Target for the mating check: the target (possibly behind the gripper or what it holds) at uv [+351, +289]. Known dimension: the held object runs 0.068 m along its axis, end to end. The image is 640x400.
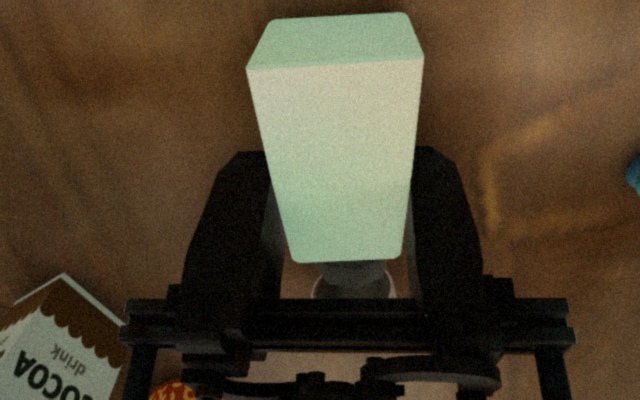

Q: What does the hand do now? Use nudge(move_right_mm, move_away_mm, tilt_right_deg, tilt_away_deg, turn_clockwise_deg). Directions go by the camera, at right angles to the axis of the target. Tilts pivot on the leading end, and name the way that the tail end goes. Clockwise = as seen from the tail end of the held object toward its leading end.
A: nudge(-2.4, 3.8, -10, -2, 0)
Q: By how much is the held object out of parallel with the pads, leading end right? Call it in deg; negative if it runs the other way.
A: -0.5
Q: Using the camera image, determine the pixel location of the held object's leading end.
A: (351, 262)
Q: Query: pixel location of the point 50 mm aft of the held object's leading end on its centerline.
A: (343, 108)
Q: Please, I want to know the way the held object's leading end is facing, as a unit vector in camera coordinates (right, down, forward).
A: [0.07, 0.82, 0.56]
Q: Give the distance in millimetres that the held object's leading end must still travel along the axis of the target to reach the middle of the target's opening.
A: 15.6 mm
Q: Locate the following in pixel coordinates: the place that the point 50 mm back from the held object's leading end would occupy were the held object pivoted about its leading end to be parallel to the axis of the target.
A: (310, 119)
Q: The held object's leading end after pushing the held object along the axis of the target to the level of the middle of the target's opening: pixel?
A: (361, 296)
